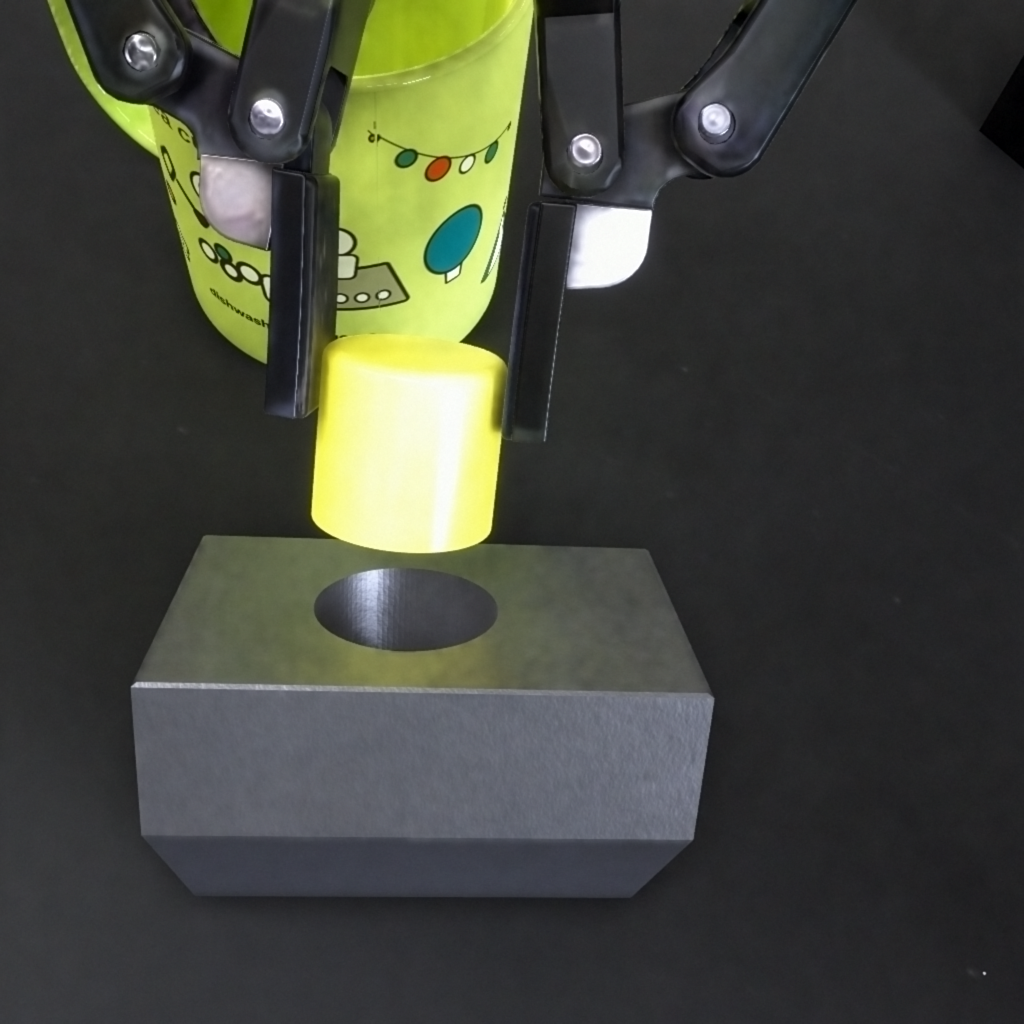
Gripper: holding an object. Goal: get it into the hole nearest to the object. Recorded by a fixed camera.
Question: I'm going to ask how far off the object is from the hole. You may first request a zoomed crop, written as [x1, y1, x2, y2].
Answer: [150, 300, 670, 820]
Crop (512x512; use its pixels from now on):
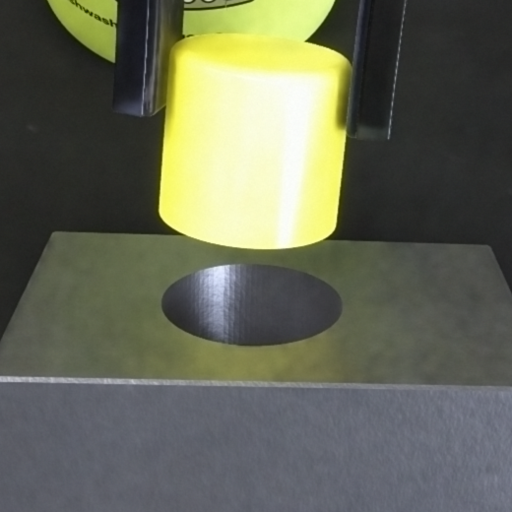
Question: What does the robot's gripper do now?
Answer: Swing the object's tail end 3° left and 2° to the near side, pivoting on its leading end. Shift the object 1.3 mm right and 1.3 mm to the near side. Then push it straight in.
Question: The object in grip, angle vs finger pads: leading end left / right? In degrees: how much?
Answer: 0°
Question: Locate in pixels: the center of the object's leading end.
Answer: (248, 216)
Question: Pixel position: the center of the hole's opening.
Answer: (252, 301)
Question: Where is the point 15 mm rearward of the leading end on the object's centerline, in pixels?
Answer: (255, 133)
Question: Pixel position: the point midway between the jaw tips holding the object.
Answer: (256, 120)
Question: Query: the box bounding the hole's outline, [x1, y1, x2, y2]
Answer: [161, 264, 342, 346]
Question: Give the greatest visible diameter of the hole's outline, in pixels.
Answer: 181
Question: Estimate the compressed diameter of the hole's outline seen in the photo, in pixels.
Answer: 82
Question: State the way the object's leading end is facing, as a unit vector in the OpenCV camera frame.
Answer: [-0.12, 0.94, 0.33]
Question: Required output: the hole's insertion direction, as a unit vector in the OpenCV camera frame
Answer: [-0.06, 0.93, 0.37]
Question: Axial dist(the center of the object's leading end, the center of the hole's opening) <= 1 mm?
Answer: no
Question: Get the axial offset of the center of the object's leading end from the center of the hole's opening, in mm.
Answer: 16.1
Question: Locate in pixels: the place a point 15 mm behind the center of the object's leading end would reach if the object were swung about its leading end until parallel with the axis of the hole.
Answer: (250, 134)
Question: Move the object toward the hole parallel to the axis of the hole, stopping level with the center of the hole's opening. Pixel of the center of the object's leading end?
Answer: (245, 298)
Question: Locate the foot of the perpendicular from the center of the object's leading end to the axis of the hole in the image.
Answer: (255, 219)
